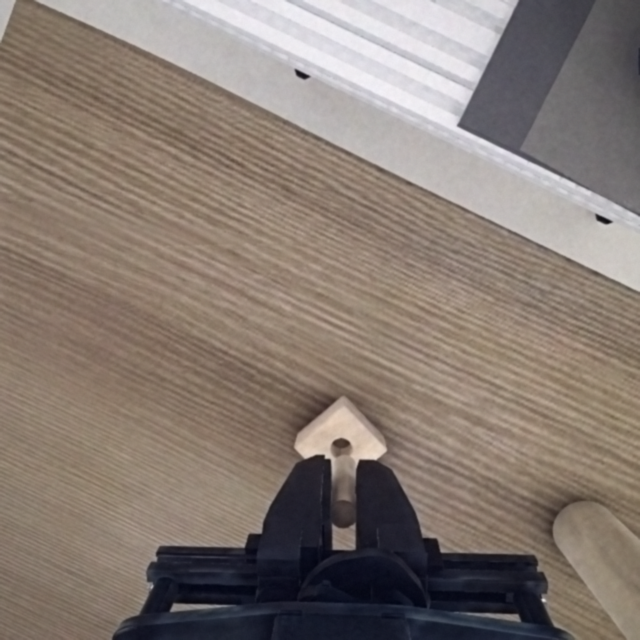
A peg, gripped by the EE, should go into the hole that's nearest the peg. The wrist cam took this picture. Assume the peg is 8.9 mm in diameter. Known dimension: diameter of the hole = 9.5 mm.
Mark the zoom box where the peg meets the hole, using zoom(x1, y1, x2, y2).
zoom(290, 410, 420, 540)
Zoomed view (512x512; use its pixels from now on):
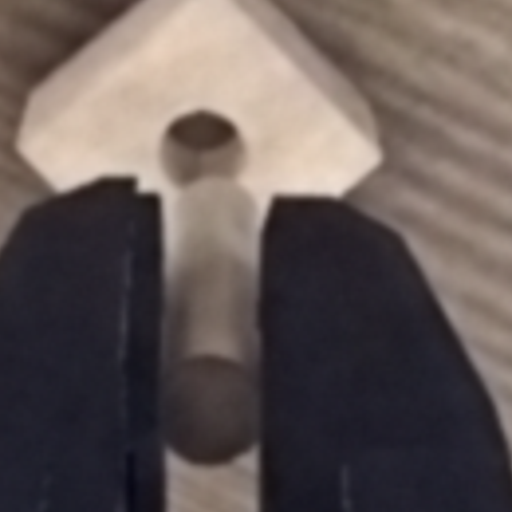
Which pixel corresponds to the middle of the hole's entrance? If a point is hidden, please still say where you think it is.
(201, 154)
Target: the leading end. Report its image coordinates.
(216, 218)
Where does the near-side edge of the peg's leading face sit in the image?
(216, 174)
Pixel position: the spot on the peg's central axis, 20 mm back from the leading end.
(213, 289)
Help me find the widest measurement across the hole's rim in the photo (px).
87
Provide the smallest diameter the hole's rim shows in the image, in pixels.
83
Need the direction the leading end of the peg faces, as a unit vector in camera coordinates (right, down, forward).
[0.06, -0.03, 1.00]
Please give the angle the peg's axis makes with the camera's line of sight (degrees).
18
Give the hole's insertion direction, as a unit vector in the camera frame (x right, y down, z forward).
[0.05, -0.12, 0.99]
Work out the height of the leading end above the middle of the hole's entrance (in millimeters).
25.1
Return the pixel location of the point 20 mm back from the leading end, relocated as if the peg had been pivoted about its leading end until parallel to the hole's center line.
(216, 308)
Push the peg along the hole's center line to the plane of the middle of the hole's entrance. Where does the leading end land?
(215, 128)
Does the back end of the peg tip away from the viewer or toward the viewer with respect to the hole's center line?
toward
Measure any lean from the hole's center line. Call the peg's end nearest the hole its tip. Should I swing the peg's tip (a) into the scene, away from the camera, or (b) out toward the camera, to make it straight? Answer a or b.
b
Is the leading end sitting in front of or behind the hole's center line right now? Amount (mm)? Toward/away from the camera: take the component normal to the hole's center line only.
3.1 mm in front
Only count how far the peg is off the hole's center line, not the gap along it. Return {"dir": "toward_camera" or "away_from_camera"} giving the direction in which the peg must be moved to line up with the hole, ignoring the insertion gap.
{"dir": "away_from_camera"}
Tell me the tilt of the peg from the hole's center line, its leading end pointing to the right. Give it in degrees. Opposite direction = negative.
1
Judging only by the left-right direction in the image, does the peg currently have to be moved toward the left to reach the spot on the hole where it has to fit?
Yes
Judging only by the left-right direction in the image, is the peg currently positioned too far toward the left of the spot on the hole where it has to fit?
No
